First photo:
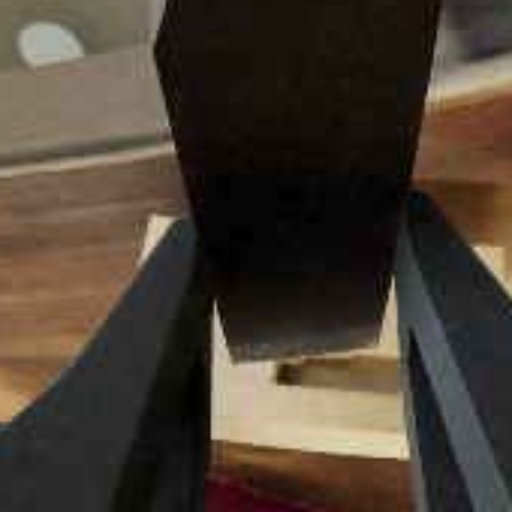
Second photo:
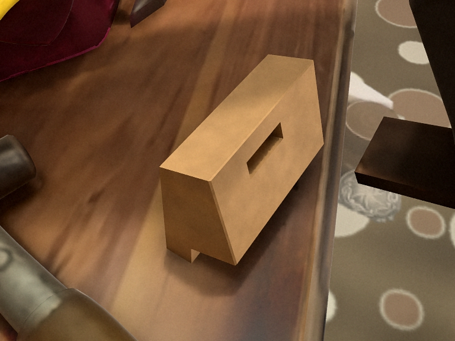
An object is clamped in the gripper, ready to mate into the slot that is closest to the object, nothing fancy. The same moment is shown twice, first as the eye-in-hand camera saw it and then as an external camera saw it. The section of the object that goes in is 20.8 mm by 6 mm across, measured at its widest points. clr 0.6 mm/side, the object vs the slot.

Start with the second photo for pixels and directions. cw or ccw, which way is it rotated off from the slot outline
ccw
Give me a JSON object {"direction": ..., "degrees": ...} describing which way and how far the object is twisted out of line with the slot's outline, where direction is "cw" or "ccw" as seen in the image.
{"direction": "ccw", "degrees": 15}
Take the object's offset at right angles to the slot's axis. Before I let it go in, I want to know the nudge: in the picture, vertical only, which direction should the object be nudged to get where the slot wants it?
Down
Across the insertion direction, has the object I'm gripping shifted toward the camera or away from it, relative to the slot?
It has shifted toward the camera.
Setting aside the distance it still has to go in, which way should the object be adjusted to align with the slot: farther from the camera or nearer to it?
Farther
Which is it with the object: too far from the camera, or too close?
Too close to the camera, 1 mm.
